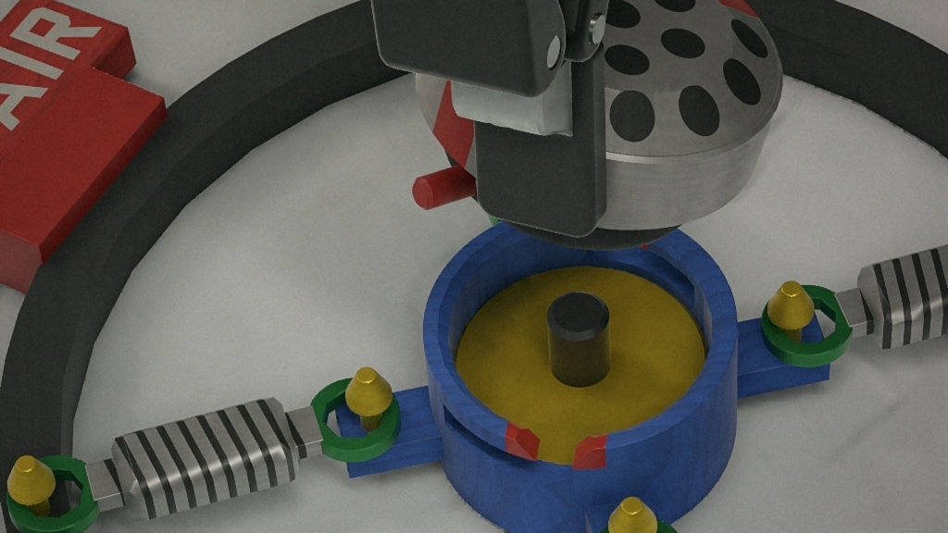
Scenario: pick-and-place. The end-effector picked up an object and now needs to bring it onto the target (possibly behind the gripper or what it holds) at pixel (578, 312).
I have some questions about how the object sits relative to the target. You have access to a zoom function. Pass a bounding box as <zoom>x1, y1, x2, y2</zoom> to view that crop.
<zoom>290, 0, 820, 530</zoom>
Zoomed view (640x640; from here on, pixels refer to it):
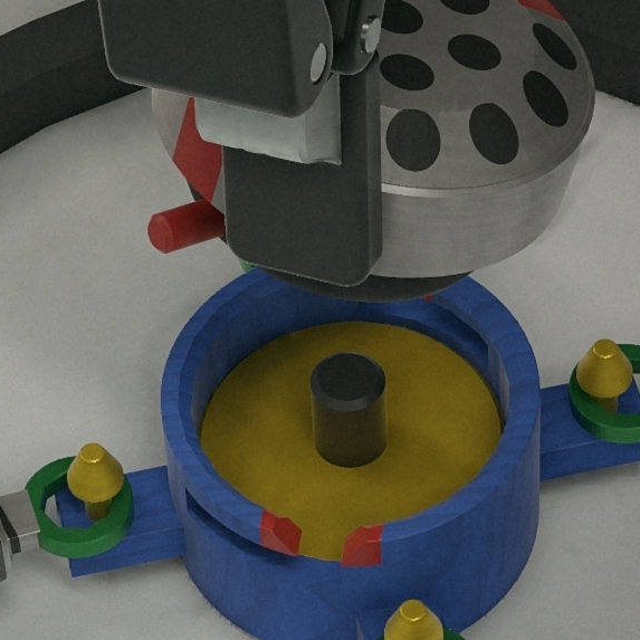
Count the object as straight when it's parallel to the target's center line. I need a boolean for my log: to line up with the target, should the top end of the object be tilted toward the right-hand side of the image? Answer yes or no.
no
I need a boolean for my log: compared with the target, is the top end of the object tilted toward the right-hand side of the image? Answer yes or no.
yes
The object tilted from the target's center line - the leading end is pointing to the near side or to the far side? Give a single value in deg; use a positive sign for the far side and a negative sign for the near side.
-8
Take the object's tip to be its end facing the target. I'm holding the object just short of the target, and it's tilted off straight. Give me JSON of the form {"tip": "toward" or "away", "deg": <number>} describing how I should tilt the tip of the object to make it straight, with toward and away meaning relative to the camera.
{"tip": "away", "deg": 8}
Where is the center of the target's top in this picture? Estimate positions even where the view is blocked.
(348, 376)
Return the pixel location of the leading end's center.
(339, 195)
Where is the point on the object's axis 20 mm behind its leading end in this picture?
(371, 95)
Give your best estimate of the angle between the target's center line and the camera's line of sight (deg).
38°
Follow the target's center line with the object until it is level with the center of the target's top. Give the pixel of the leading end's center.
(348, 376)
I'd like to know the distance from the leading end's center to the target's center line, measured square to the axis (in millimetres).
0.1 mm
